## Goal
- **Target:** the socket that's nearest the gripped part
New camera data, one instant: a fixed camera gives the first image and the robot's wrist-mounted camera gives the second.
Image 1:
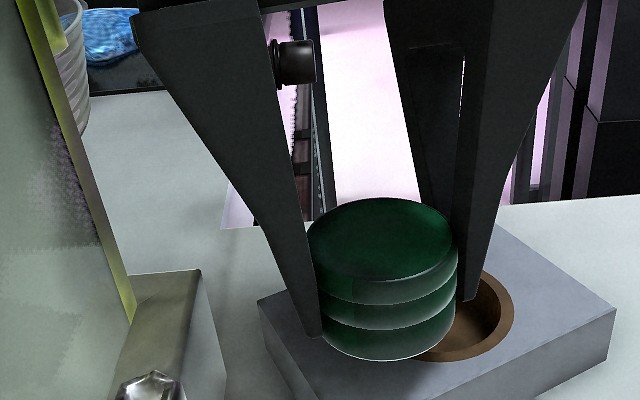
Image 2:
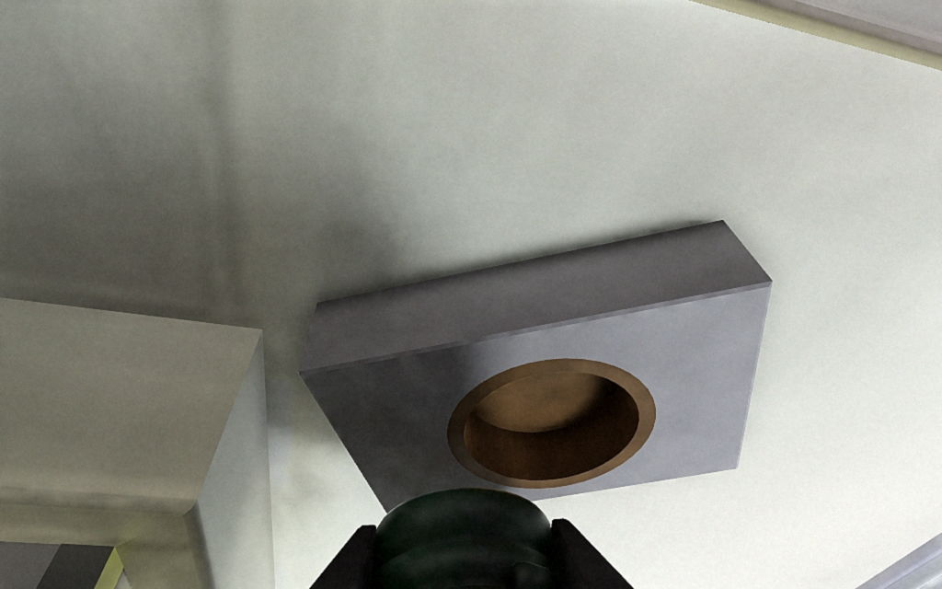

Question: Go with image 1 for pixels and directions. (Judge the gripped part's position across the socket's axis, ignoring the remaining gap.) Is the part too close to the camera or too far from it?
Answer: Too close
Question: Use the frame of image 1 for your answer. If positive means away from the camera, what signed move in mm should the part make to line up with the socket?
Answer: +18 mm
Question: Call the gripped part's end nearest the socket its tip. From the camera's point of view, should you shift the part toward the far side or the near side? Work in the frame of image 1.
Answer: The far side
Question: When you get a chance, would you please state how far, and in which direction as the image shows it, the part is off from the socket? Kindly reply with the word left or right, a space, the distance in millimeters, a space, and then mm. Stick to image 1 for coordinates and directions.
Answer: left 13 mm
